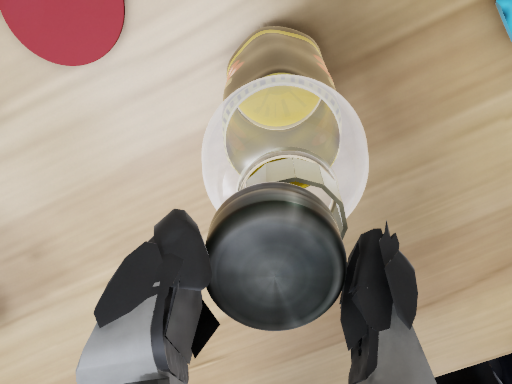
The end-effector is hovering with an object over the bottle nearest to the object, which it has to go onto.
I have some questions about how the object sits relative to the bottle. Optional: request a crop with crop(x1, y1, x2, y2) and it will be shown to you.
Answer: crop(160, 80, 430, 350)
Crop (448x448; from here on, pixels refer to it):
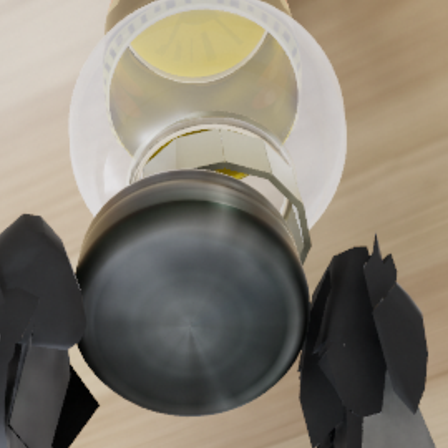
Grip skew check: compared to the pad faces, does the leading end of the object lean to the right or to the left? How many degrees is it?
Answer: 1° right
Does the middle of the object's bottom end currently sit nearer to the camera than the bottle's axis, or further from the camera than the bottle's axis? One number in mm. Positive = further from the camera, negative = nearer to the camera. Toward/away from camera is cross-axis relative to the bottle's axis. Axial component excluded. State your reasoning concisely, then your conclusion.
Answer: Leading end at (188, 270), bottle at (219, 243)
Gap along the axis ≈ 6.0 mm
Pushed straight on, it lands at (187, 253)
Its miss has a component of 7.4 px further from the camera
Scale that way ≈ 4.33 px/mm
Offset = 7.4 / 4.33 = 1.7 mm
So: 1.7
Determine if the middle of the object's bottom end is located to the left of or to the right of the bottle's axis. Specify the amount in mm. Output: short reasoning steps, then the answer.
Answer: Leading end at (188, 270), bottle at (219, 243)
Gap along the axis ≈ 6.0 mm
Pushed straight on, it lands at (187, 253)
Its miss has a component of 32.7 px to the left
Scale that way ≈ 5.09 px/mm
Offset = 32.7 / 5.09 = 6.4 mm
So: 6.4 mm left
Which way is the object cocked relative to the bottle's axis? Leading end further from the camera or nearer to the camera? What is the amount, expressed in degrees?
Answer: 6° further
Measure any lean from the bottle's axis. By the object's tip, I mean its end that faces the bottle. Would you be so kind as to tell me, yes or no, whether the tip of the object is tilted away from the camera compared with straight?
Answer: Yes
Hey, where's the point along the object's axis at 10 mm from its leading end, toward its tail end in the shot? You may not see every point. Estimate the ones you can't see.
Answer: (189, 296)
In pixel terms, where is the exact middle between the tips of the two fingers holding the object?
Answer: (194, 247)
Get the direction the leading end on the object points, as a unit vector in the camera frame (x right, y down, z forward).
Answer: [0.02, -0.36, 0.93]
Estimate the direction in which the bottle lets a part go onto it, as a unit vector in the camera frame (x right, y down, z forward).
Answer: [0.02, -0.46, 0.89]
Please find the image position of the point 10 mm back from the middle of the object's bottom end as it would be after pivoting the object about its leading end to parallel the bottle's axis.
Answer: (189, 301)
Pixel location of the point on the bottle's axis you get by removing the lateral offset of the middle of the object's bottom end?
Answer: (221, 260)
